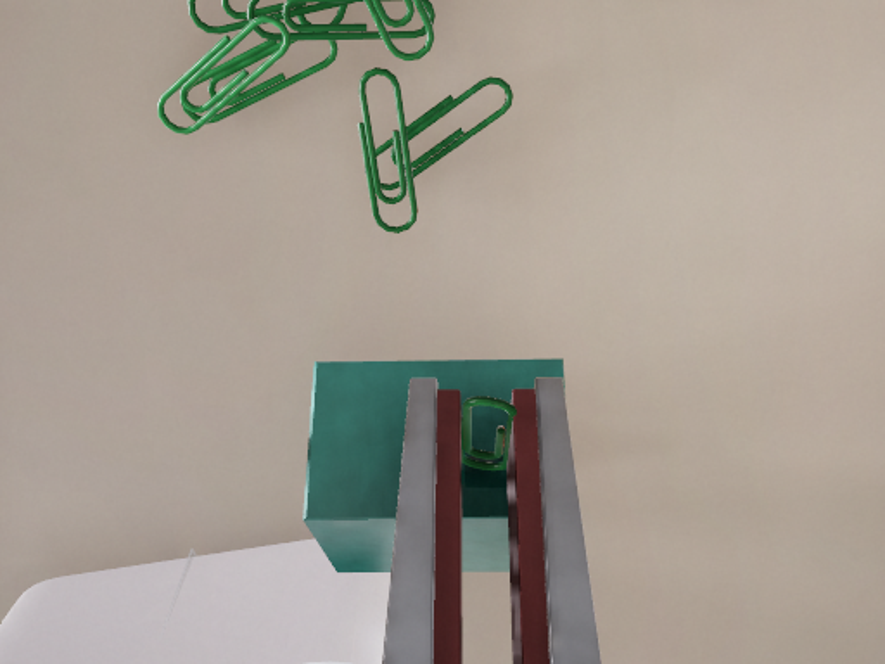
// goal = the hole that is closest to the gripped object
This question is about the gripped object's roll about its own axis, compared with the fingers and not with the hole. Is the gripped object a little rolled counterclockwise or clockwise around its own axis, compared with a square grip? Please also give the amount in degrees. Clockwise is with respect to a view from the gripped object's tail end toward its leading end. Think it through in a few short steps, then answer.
Across its leading end, its midline runs from [463, 463] to [502, 470]
Square in the fingers, that would run from [463, 467] to [502, 466]
So it's rolled about 10° clockwise
Answer: 10° clockwise
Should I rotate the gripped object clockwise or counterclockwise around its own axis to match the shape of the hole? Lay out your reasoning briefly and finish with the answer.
Across its leading end, its midline runs from [463, 463] to [502, 470]
Matched to the hole, that would run from [463, 467] to [502, 466]
So it's rolled about 10° clockwise
Answer: Counterclockwise
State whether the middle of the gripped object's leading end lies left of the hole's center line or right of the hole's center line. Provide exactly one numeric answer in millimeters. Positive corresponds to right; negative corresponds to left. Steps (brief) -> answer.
Leading end at [483, 466], hole at [496, 471]
Gap along the axis ≈ 2.4 mm
Pushed straight in, it lands at [483, 471]
Its miss has a component of 13.5 px left
Scale that way ≈ 6.42 px/mm
Offset = 13.5 / 6.42 = 2.1 mm
Answer: -2.1
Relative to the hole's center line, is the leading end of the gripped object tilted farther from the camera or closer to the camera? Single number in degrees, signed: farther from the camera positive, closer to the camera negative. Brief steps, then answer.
If it were straight, the gripped object would be seen about 18° from end-on
It's seen about 16° from end-on
Its tail end leans 18 - 16 = 2° closer to the camera, so its leading end points farther from the camera
Answer: 2
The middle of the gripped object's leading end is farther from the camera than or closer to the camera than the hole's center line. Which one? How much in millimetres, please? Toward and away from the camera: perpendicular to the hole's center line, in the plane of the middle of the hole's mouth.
0.1 mm closer
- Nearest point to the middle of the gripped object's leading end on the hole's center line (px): [496, 466]
